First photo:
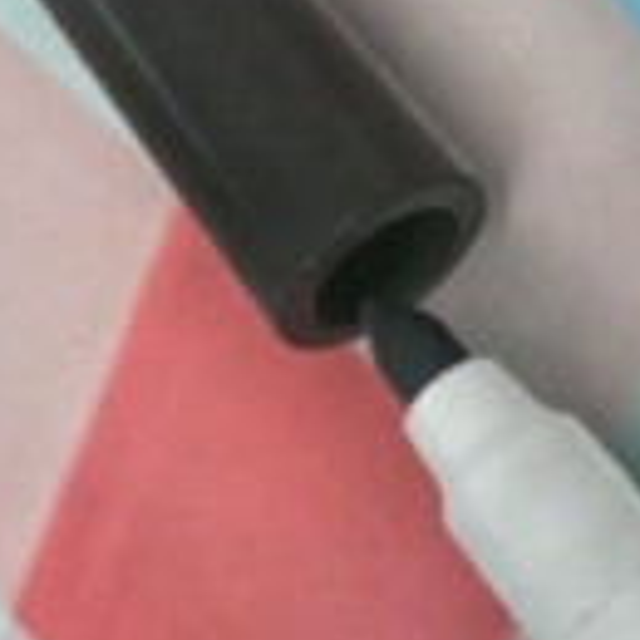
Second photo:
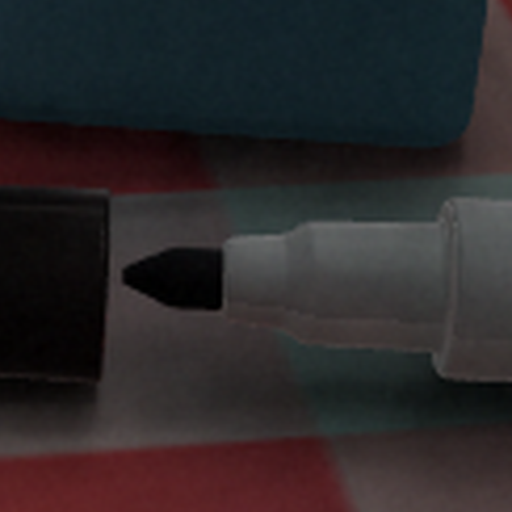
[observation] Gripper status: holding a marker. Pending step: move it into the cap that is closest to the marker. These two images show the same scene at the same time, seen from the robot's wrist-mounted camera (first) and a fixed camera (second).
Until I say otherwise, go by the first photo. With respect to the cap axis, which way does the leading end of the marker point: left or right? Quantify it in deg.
Left, 1°

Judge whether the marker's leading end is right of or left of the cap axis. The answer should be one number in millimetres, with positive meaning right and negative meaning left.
-2

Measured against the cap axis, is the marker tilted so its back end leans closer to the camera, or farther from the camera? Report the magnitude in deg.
Closer, 1°

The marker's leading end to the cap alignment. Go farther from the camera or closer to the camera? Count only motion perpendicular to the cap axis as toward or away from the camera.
Farther

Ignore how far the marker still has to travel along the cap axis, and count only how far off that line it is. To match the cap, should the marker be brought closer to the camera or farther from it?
Farther
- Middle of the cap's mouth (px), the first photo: x=387, y=267
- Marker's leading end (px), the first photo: x=371, y=298
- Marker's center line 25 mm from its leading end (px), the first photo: x=613, y=597
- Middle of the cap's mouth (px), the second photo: x=107, y=285
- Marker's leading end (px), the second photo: x=123, y=275
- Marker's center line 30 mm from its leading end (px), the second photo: x=486, y=289
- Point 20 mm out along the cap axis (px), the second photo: x=347, y=297
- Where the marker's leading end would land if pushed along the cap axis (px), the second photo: x=107, y=274
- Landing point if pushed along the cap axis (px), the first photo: x=359, y=283
